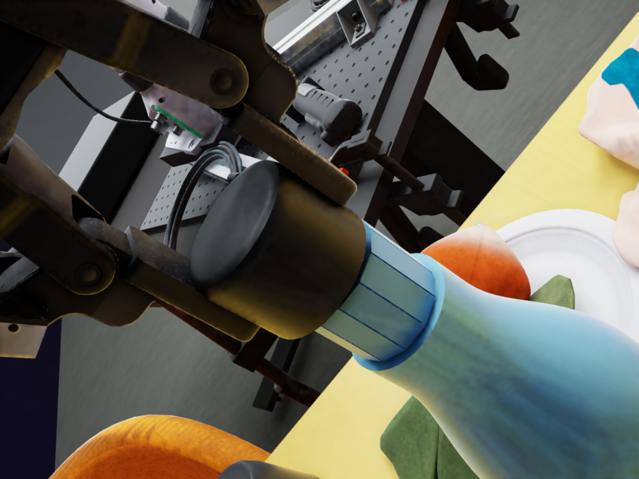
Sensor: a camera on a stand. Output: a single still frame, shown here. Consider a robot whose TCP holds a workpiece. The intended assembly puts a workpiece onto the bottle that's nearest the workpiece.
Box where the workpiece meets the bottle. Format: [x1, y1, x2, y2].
[200, 130, 470, 400]
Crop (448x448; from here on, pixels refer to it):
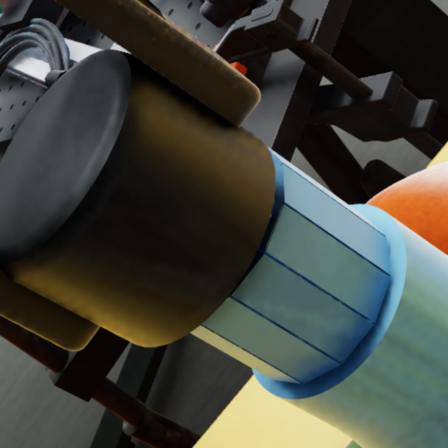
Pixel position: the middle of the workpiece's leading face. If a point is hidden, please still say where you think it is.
(191, 236)
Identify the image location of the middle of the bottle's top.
(212, 229)
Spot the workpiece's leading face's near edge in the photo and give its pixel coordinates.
(247, 273)
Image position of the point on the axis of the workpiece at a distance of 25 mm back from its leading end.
(65, 159)
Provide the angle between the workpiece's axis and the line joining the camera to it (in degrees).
59.2°
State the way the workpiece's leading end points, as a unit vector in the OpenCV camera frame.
[0.73, 0.48, 0.49]
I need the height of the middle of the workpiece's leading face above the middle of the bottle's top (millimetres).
3 mm
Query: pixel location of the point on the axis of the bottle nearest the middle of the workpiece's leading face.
(196, 219)
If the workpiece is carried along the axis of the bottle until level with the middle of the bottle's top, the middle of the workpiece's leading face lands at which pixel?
(206, 246)
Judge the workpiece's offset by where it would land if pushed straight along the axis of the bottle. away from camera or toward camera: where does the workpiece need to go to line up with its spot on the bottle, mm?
away from camera, 1 mm
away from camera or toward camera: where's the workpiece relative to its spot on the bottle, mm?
toward camera, 1 mm
